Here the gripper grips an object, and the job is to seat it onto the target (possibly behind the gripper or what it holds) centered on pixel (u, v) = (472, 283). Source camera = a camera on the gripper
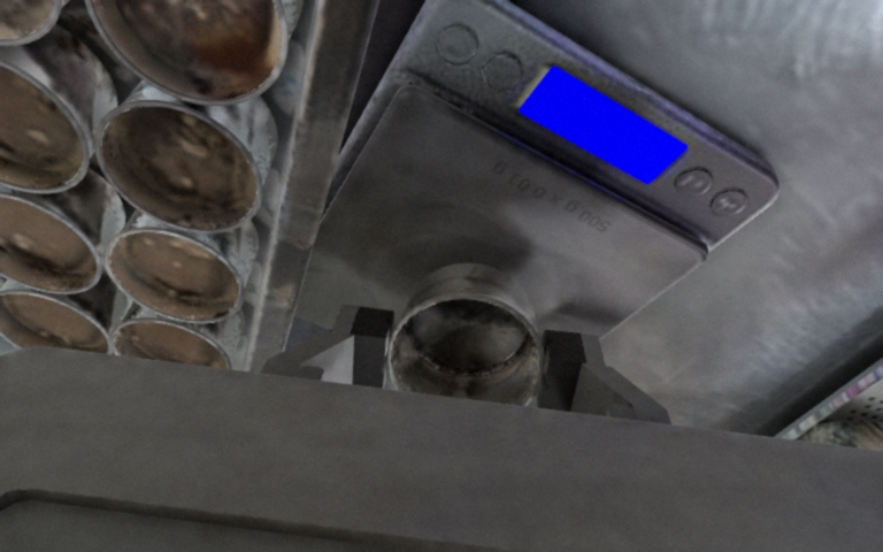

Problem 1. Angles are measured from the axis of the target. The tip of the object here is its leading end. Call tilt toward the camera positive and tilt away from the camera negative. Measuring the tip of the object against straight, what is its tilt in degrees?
-21°
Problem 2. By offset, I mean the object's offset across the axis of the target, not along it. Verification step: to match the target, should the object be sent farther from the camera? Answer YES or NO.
NO
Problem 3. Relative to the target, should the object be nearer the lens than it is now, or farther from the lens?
Nearer
